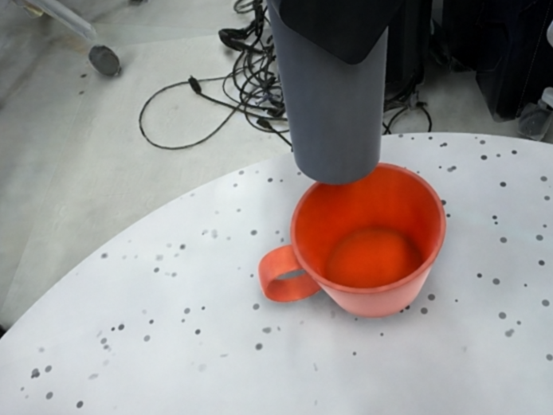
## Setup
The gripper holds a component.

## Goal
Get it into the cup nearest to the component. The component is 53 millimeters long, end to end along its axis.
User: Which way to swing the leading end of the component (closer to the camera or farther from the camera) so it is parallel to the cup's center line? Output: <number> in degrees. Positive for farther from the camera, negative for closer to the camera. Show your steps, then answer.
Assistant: Leading end at (337, 157)
30 mm back along its center line: (332, 67)
If it were straight, that would be at (319, 73)
The difference has a component of 5.2 px farther from the camera
At about 2.53 px/mm, that's 5.2 / 2.53 = 2.1 mm
Its top leans asin(2.1 / 30) = 4° that way, so its leading end points closer to the camera
Answer: 4
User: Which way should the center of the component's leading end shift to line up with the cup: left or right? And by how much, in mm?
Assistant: right, 5.7 mm
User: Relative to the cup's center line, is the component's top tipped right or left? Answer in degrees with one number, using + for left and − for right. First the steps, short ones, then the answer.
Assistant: Leading end at (337, 157)
30 mm back along its center line: (332, 67)
If it were straight, that would be at (319, 73)
The difference has a component of 14.1 px right
At about 3.83 px/mm, that's 14.1 / 3.83 = 3.7 mm
Its top leans asin(3.7 / 30) = 7° that way, so its leading end points left
Answer: -7
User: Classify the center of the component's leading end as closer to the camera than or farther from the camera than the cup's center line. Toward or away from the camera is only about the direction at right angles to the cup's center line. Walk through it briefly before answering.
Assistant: Leading end at (337, 157), cup at (366, 221)
Gap along the axis ≈ 22.4 mm
Pushed straight in, it lands at (347, 200)
Its miss has a component of 24.6 px farther from the camera
Scale that way ≈ 2.19 px/mm
Offset = 24.6 / 2.19 = 11.2 mm
Answer: farther
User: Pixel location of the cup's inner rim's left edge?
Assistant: (294, 235)
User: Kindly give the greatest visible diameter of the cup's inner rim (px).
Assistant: 146 px
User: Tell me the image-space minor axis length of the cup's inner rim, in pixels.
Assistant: 121 px
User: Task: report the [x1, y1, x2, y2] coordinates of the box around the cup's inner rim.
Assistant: [294, 165, 440, 288]
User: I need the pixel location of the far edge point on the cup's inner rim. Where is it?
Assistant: (355, 166)
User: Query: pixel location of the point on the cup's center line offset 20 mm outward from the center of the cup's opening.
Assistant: (360, 185)
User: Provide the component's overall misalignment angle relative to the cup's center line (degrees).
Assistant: 8 degrees
